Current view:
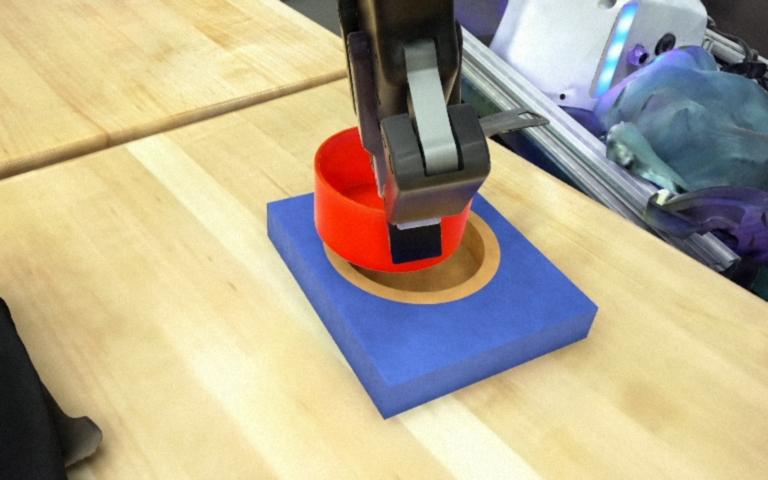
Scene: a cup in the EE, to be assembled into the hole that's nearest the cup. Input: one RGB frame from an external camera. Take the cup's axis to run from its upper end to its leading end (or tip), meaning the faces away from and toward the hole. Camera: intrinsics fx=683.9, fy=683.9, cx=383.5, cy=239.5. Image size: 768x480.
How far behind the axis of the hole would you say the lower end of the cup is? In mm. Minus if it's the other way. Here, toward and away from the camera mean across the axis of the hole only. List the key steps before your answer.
Leading end at (388,226), hole at (411,241)
Gap along the axis ≈ 10.4 mm
Pushed straight in, it lands at (386,242)
Its miss has a component of 5.2 px toward the viewer
Scale that way ≈ 1.28 px/mm
Offset = 5.2 / 1.28 = 4.1 mm
Final answer: -4.1
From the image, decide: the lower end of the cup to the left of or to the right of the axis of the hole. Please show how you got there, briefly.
Leading end at (388,226), hole at (411,241)
Gap along the axis ≈ 10.4 mm
Pushed straight in, it lands at (386,242)
Its miss has a component of 25.1 px to the left
Scale that way ≈ 2.04 px/mm
Offset = 25.1 / 2.04 = 12.3 mm
Final answer: Left
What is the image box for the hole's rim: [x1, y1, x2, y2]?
[338, 198, 484, 292]
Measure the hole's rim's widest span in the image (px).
148
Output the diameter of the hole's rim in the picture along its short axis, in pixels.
92
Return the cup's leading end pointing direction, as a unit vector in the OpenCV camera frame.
[-0.10, 0.77, 0.63]
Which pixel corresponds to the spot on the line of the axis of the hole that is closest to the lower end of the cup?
(414,224)
